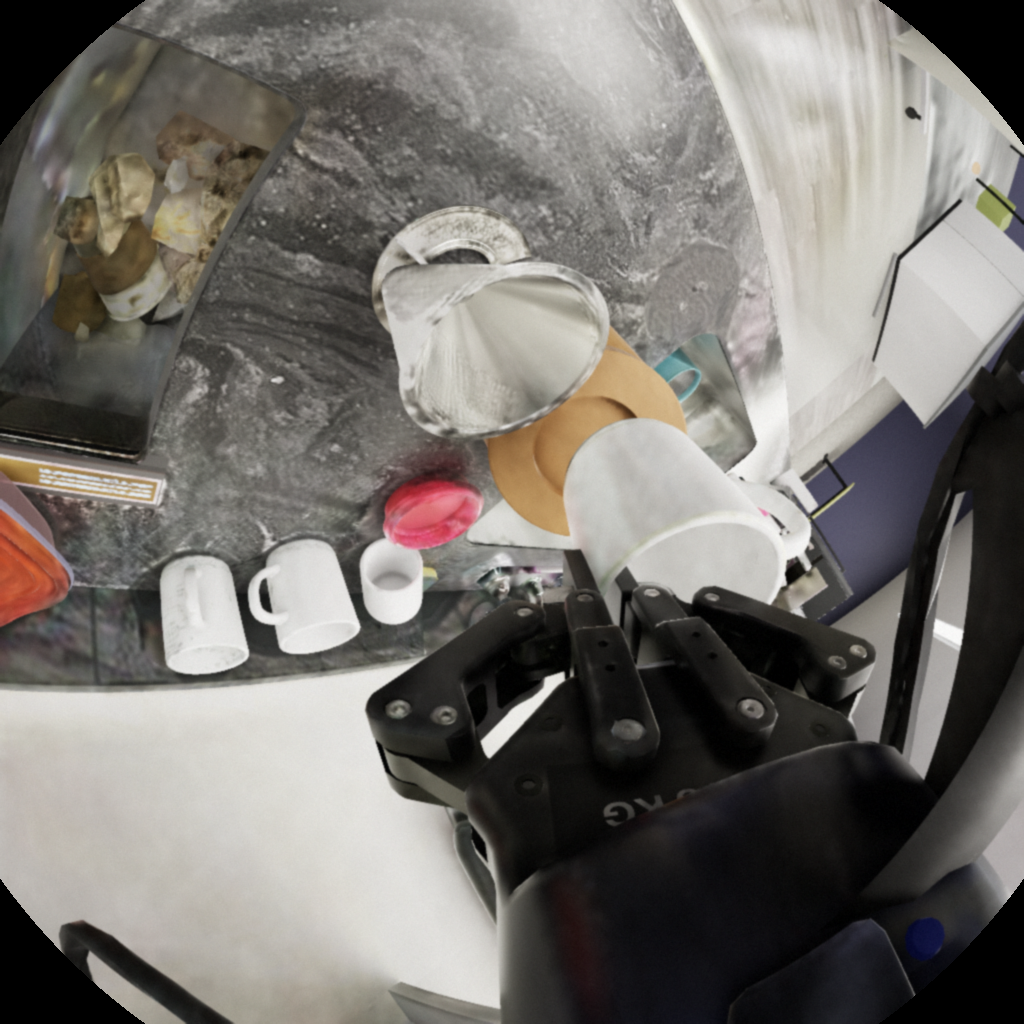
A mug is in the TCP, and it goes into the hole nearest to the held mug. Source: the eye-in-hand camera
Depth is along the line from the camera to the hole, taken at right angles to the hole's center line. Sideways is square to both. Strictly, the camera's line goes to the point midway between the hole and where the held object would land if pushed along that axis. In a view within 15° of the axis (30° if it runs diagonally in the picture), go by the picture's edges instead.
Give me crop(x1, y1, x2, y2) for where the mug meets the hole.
crop(360, 280, 720, 640)
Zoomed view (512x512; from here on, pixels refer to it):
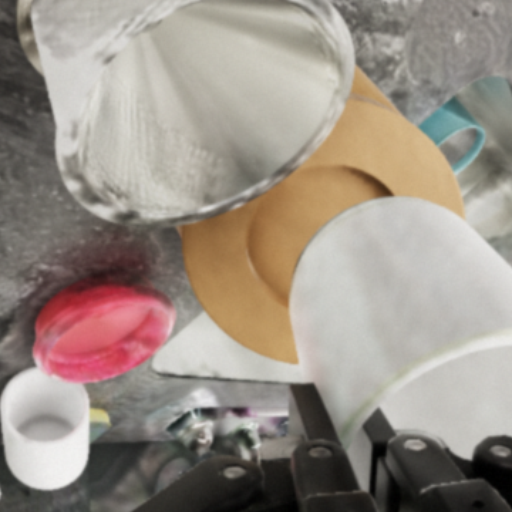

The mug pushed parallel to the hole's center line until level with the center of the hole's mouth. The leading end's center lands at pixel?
(350, 218)

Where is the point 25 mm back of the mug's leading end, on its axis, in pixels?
(405, 322)

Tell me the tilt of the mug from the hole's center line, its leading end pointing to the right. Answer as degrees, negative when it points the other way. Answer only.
-1

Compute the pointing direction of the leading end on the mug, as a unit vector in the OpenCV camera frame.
[-0.04, -0.57, 0.82]

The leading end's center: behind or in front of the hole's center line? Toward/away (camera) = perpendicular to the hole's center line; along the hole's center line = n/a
In front

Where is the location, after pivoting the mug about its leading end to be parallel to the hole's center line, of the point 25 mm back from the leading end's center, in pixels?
(402, 316)

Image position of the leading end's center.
(385, 284)

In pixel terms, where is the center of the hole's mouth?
(328, 243)
